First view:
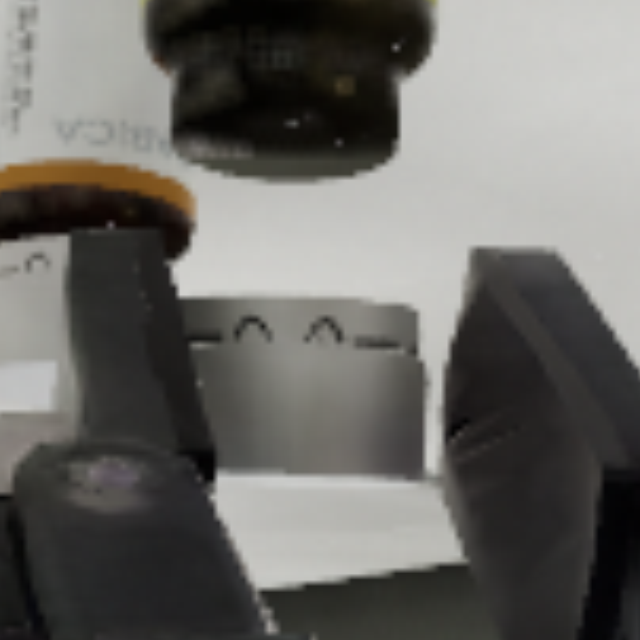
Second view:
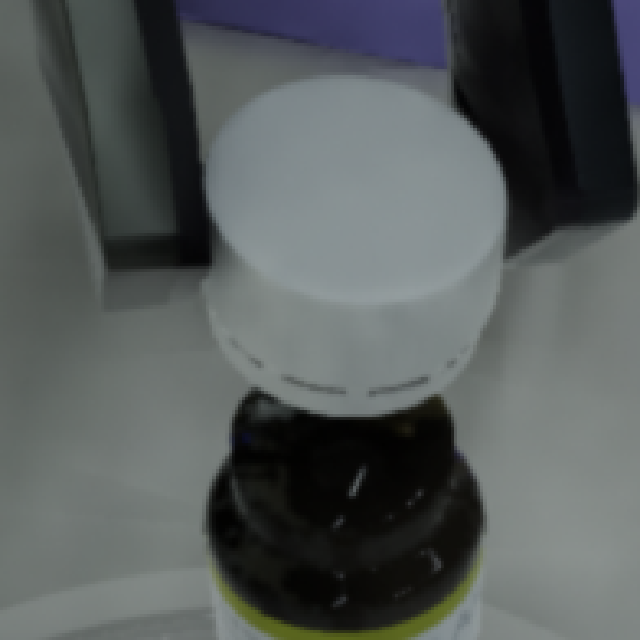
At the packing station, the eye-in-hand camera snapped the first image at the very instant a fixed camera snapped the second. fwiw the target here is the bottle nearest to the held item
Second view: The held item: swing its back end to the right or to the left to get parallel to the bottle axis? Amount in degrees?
4° left
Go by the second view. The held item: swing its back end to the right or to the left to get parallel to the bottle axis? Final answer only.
left
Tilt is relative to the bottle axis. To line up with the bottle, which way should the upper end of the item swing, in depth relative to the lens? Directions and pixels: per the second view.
Away from the lens
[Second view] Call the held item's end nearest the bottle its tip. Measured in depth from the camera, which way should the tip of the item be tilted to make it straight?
Toward the camera
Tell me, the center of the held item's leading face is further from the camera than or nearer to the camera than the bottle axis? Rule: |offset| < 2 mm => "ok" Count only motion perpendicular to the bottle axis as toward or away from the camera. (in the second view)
ok
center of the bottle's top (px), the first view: [283, 146]
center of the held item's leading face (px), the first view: [285, 308]
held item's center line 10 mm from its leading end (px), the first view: [283, 435]
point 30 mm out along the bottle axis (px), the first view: [270, 515]
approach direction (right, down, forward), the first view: [0.08, -0.95, 0.30]
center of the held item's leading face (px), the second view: [346, 306]
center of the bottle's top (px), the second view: [342, 433]
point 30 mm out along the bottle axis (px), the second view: [333, 130]
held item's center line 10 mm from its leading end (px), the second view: [354, 217]
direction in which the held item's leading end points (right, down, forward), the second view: [-0.15, 0.50, 0.85]
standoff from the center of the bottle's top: 13.6 mm
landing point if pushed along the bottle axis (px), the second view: [349, 430]
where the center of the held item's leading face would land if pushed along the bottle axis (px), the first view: [290, 145]
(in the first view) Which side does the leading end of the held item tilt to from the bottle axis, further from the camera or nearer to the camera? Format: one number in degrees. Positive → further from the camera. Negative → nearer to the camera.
-10
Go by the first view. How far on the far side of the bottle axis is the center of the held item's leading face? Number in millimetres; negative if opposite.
-0.1
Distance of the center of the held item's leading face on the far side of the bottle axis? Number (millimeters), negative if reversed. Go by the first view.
-0.1
